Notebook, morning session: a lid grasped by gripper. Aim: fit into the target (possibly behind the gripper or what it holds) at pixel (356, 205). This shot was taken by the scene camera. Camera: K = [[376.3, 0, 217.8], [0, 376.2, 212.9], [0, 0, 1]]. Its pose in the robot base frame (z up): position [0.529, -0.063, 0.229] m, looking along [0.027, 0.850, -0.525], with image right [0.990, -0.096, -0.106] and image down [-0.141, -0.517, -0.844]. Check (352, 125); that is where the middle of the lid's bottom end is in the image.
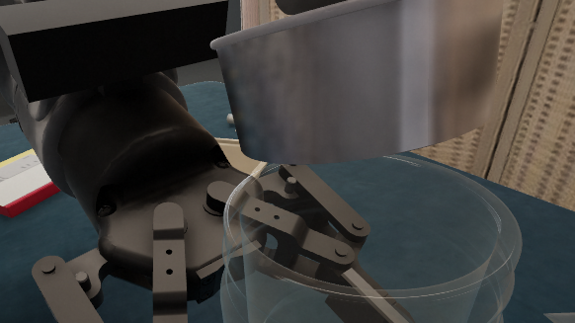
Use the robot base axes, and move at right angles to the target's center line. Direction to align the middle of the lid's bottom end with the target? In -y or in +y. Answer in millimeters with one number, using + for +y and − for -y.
-2
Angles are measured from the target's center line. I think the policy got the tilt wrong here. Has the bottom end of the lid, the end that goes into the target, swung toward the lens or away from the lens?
toward
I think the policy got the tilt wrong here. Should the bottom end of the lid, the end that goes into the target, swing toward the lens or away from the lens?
away
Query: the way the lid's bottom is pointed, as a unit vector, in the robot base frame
[0.11, -0.16, -0.98]
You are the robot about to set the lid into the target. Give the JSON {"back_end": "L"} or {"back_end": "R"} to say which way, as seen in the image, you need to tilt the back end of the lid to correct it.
{"back_end": "R"}
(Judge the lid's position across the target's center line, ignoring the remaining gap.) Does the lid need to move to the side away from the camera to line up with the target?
No
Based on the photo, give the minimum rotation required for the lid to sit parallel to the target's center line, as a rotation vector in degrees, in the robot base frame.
[9, 6, 0]
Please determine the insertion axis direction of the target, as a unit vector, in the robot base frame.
[0.00, 0.00, -1.00]
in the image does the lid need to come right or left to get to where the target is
right
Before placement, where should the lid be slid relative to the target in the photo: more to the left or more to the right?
It should be slid more to the right.
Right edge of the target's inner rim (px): (497, 215)
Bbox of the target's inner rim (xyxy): [240, 156, 499, 287]
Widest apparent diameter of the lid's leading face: 254 px
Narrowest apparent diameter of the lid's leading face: 58 px
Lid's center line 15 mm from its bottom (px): (345, 48)
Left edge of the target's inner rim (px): (242, 196)
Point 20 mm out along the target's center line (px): (365, 119)
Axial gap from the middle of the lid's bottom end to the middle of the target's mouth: 18 mm
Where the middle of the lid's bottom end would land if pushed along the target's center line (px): (346, 201)
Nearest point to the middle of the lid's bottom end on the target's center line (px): (364, 127)
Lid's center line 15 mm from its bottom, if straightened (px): (359, 47)
